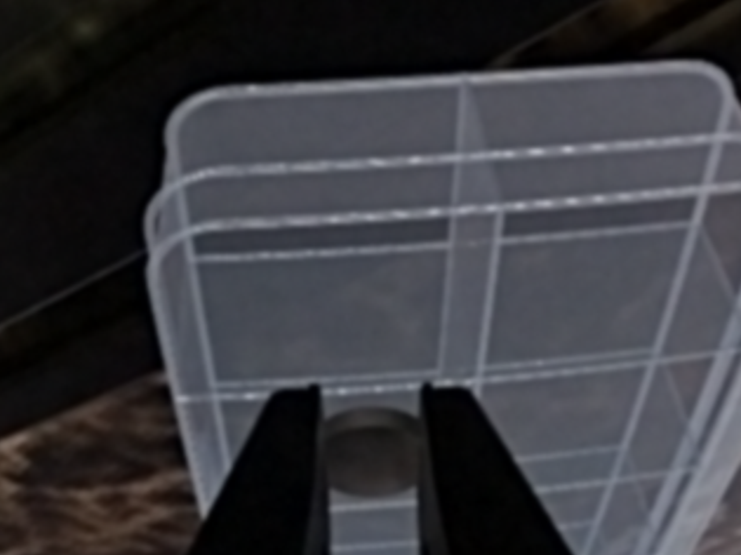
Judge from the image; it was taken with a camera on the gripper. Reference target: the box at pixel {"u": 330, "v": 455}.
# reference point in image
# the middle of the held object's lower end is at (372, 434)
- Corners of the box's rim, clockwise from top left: (181, 399), (473, 383), (458, 498), (207, 512)
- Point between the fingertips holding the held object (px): (370, 428)
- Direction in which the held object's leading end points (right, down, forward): [0.01, -0.51, 0.86]
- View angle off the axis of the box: 57.8°
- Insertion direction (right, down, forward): [-0.06, -0.57, 0.82]
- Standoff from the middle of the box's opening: 5.2 mm
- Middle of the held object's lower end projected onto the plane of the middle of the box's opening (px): (367, 392)

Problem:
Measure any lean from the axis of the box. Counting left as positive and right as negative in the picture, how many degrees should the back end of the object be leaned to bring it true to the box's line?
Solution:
-3.9°

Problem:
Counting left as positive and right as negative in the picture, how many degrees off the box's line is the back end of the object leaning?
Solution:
3.9°

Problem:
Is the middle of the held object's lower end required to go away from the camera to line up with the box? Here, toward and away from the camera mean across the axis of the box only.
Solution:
Yes

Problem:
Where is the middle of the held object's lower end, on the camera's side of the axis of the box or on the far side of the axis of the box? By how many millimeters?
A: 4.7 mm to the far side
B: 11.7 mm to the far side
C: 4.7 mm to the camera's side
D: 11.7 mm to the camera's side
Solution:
D

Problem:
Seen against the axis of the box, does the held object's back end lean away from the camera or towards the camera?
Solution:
Towards

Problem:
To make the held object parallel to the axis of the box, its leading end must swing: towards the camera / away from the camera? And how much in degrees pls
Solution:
4.9° towards
